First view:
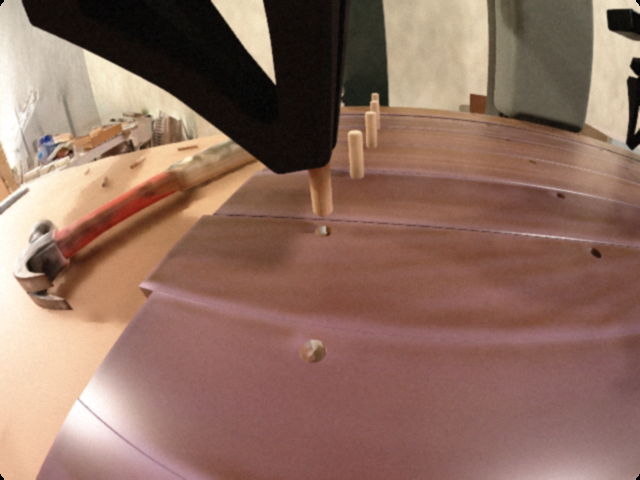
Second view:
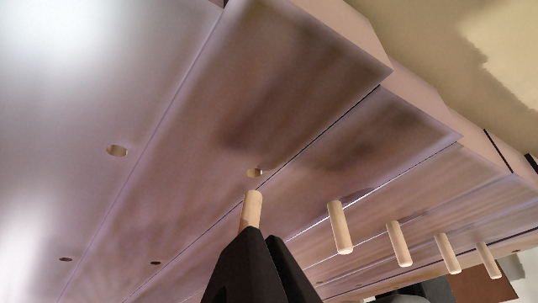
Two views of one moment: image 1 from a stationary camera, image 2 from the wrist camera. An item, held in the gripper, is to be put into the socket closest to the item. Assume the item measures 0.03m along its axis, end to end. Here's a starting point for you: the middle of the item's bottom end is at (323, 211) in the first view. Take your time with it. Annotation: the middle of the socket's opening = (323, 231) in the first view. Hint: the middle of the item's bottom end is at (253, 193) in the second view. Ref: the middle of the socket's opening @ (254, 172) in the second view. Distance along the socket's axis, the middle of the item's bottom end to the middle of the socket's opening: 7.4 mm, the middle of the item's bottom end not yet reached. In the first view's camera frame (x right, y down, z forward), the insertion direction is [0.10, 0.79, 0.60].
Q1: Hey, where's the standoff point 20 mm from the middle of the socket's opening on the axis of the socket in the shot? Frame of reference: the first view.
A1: (316, 170)
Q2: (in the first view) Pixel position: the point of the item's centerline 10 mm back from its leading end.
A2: (320, 183)
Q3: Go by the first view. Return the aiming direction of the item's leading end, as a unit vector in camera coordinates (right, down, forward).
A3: [0.08, 0.66, 0.75]
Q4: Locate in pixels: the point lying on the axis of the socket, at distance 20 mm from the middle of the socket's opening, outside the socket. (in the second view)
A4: (258, 232)
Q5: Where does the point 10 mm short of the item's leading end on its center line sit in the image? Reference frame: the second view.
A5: (248, 223)
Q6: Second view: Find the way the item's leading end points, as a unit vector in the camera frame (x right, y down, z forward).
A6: [0.10, -0.77, 0.63]
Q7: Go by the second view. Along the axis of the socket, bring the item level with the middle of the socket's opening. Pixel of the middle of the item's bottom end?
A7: (252, 173)
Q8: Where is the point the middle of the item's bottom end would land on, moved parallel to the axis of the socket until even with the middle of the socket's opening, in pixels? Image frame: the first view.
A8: (325, 232)
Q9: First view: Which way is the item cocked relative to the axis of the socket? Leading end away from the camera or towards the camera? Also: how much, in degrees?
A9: 11° away
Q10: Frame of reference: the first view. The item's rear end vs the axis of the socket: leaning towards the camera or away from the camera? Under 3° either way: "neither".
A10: Towards
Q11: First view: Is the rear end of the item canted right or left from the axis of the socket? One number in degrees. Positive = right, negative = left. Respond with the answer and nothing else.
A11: 1
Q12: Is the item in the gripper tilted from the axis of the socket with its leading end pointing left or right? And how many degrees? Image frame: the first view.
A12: 1° left
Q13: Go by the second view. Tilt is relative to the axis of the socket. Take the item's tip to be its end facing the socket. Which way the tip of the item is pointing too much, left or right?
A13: It points too much to the right.
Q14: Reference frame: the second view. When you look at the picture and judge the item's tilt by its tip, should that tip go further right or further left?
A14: The tip should go further left.
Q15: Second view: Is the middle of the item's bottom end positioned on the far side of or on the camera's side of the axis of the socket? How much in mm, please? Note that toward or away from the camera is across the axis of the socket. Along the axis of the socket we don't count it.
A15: 0.3 mm to the far side
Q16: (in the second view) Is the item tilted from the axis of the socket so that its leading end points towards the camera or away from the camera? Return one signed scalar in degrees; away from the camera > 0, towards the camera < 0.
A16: 3
